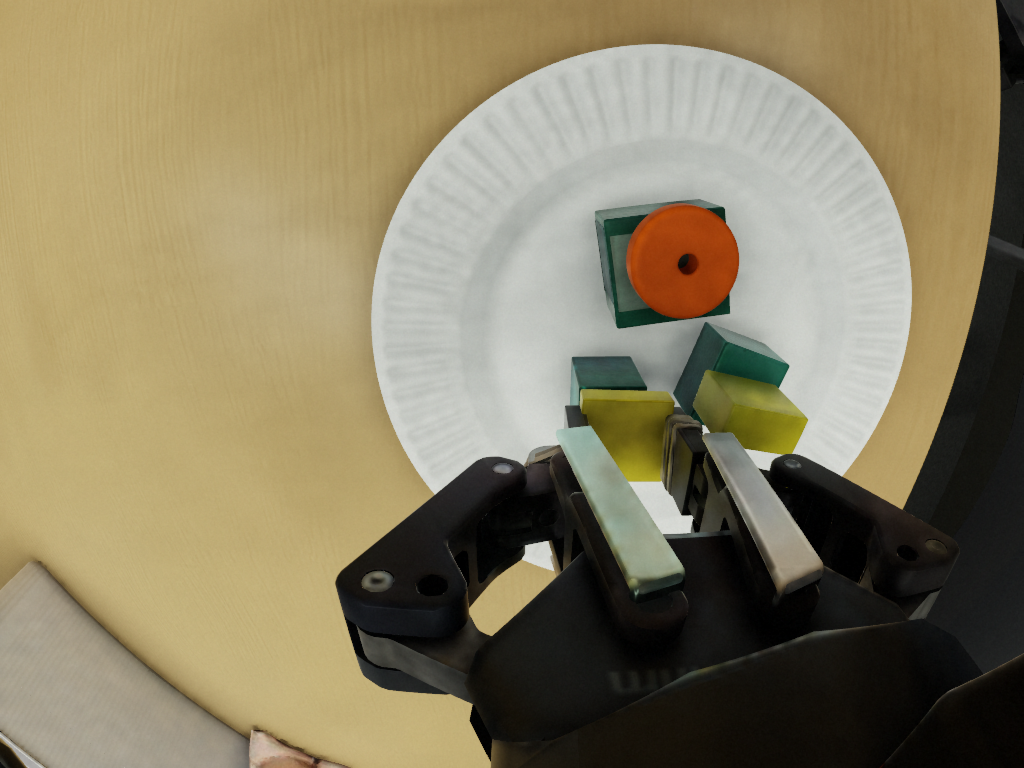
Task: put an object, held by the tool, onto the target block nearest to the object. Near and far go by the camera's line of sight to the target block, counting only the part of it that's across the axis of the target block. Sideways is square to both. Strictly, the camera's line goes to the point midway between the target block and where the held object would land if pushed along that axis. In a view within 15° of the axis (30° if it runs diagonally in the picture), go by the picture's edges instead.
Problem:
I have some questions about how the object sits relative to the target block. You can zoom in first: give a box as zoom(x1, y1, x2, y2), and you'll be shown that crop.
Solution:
zoom(560, 330, 750, 520)
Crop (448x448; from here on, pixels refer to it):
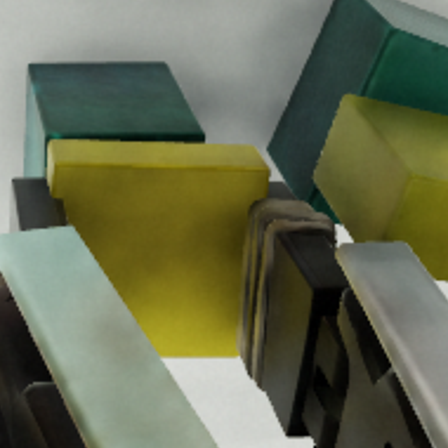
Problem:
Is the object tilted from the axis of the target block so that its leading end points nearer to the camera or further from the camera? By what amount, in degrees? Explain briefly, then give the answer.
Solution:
Leading end at (143, 237)
10 mm back along its center line: (154, 268)
If it were straight, that would be at (155, 273)
The difference has a component of 4.8 px nearer to the camera
At about 5.73 px/mm, that's 4.8 / 5.73 = 0.8 mm
Its back end leans asin(0.8 / 10) = 5° that way, so its leading end points further from the camera
So: Further, 5°
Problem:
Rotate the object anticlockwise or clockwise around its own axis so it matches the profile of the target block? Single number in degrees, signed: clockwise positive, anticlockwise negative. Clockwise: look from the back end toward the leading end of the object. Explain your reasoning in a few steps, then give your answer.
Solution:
Across its leading end, its midline runs from (41, 235) to (242, 238)
Matched to the target block, that would run from (40, 238) to (242, 236)
So it's rolled about 2° clockwise
So: -2
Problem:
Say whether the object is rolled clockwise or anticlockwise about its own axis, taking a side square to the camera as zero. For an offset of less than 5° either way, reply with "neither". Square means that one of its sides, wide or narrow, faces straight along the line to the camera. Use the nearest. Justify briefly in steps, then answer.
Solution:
Across its leading end, its midline runs from (41, 235) to (242, 238)
Square to the camera, that would run from (46, 272) to (239, 201)
So it's rolled about 24° clockwise
So: Clockwise
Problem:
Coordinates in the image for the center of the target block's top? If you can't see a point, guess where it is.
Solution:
(119, 239)
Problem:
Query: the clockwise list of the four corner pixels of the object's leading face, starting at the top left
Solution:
(48, 137), (256, 142), (228, 327), (33, 326)
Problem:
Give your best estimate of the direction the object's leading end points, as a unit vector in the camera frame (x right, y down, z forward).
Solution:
[0.04, -0.36, 0.93]
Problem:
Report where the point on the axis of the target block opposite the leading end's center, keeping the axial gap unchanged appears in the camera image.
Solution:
(122, 248)
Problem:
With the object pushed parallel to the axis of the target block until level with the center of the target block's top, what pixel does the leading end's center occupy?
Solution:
(140, 228)
